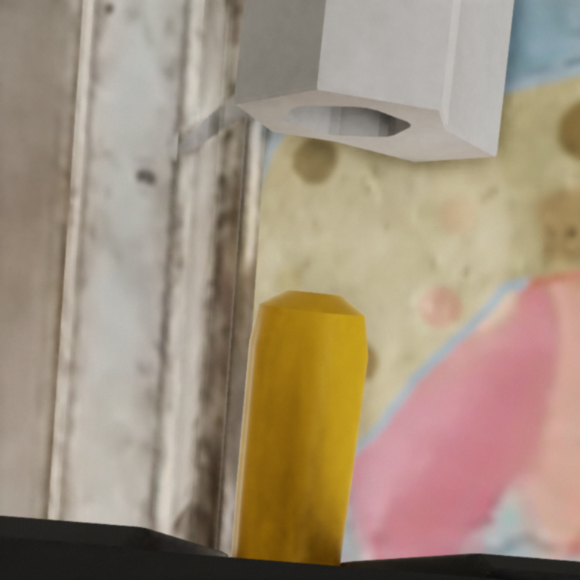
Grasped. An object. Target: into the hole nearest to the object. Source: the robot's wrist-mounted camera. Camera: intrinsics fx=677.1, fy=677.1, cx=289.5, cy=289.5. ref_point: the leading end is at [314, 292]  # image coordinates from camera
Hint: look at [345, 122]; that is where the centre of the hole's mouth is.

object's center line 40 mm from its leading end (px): [289, 513]
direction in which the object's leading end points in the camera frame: [0.11, -0.99, -0.02]
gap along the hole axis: 32 mm
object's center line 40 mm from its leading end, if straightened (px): [290, 513]

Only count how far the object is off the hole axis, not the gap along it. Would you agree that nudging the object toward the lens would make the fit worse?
Yes

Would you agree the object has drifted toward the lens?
Yes

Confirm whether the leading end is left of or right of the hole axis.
left

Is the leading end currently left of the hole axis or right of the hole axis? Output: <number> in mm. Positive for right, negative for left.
-2
